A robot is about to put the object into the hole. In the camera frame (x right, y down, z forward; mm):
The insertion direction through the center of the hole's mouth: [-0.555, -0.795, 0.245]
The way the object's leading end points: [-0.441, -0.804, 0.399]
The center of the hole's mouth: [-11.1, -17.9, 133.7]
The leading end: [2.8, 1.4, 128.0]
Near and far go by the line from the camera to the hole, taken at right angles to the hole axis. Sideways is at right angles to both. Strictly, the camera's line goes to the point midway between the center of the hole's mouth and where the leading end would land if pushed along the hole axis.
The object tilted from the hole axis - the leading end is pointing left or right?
Right

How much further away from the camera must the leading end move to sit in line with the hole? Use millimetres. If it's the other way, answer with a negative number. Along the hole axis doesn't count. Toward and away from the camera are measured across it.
0

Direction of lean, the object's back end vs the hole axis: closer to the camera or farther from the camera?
Closer

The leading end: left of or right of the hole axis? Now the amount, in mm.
0 mm
